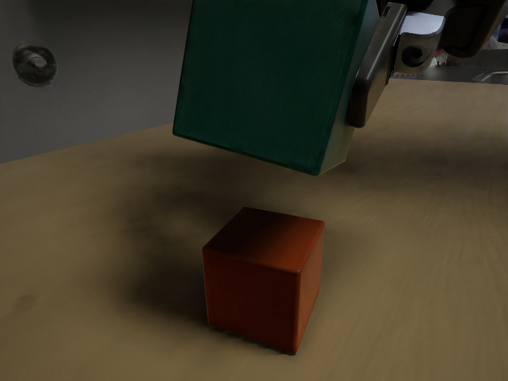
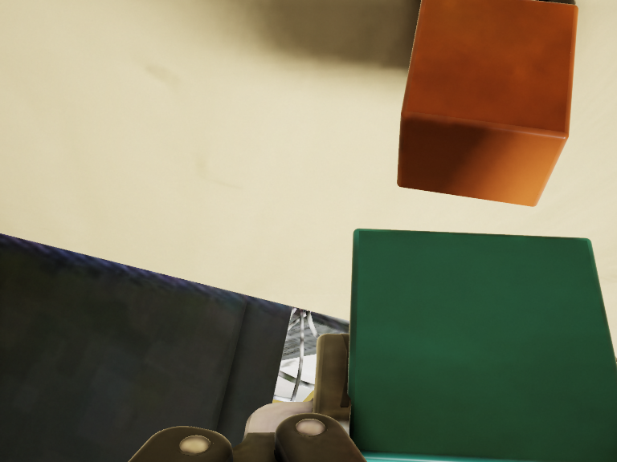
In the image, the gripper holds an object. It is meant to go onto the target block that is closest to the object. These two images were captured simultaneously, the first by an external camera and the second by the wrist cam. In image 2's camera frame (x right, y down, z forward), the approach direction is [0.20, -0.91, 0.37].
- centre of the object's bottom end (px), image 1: [267, 150]
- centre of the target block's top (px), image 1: [266, 232]
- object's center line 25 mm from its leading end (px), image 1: [282, 80]
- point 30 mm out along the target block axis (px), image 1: [266, 162]
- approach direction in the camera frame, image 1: [0.02, 0.91, 0.40]
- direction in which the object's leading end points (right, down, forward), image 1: [-0.21, 0.94, 0.25]
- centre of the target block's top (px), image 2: [473, 165]
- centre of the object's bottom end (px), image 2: [456, 290]
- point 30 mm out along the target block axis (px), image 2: [458, 274]
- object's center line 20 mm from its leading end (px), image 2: [460, 367]
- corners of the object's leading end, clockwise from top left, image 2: [353, 225], [594, 235], [539, 343], [348, 334]
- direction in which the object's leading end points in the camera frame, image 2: [0.07, -0.81, 0.59]
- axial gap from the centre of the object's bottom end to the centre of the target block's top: 34.5 mm
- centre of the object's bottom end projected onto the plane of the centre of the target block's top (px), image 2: [473, 164]
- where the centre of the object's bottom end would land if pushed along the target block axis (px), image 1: [267, 232]

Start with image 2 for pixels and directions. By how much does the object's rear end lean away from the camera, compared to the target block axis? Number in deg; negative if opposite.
-12.7

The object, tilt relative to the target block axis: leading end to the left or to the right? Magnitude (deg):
9.2° left

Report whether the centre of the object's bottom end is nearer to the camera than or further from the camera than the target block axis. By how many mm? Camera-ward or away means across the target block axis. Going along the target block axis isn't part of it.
0.5 mm nearer
